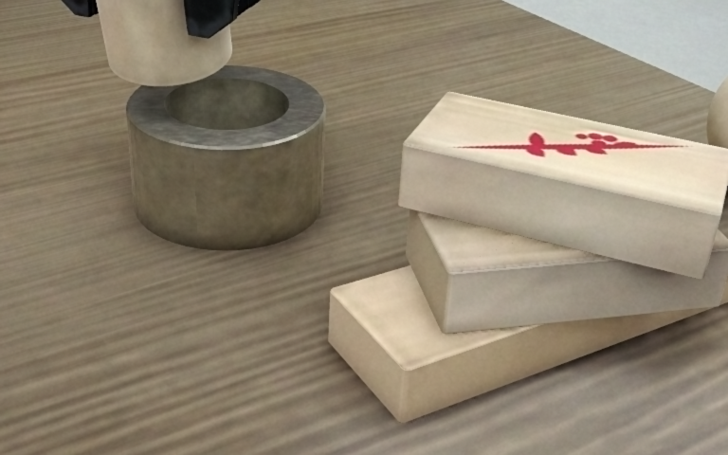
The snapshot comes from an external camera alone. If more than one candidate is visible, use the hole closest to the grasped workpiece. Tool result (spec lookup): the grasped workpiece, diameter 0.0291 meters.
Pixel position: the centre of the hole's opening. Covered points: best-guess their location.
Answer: (227, 102)
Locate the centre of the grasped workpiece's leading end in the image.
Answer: (170, 55)
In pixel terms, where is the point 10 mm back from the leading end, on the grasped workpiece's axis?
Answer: (164, 16)
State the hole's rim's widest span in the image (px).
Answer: 125
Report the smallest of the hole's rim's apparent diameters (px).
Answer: 52
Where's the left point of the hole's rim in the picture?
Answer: (163, 103)
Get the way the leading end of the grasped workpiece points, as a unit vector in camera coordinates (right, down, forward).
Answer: [0.02, 0.78, 0.63]
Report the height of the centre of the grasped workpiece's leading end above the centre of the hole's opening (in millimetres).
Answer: 12
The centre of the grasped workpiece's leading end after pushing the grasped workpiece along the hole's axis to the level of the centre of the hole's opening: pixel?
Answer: (173, 103)
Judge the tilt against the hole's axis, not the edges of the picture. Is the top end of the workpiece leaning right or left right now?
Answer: Left
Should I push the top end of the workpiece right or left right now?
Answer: Right
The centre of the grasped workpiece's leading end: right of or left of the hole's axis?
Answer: Left
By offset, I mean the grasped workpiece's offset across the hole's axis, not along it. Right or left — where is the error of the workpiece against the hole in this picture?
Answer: Left
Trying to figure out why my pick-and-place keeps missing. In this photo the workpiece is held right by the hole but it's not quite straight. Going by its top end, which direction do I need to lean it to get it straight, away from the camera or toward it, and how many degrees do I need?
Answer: Away from the camera, 7.3°
